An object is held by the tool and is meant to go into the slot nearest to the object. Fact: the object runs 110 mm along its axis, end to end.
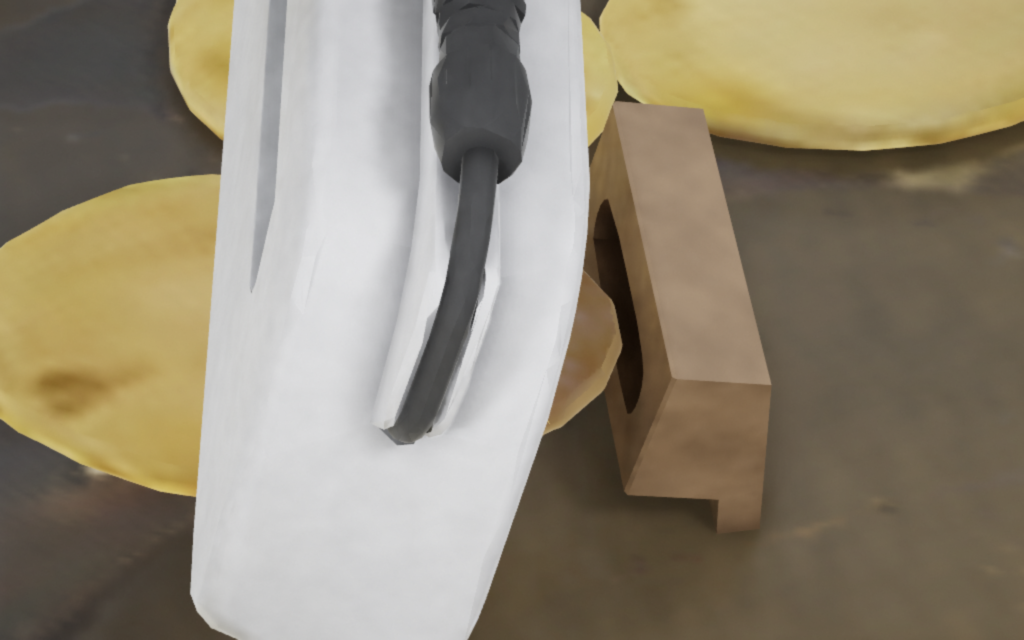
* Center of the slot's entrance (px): (618, 301)
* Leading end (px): (618, 329)
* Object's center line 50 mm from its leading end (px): (319, 328)
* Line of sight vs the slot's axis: 73°
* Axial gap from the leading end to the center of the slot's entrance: 1.3 mm
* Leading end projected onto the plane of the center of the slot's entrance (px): (625, 330)

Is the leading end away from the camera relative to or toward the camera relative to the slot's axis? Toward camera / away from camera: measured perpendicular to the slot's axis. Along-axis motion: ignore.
Toward

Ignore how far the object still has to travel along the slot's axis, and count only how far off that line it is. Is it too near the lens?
Yes

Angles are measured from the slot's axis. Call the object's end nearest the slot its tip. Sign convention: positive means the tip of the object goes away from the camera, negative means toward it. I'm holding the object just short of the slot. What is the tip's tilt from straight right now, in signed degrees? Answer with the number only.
-4
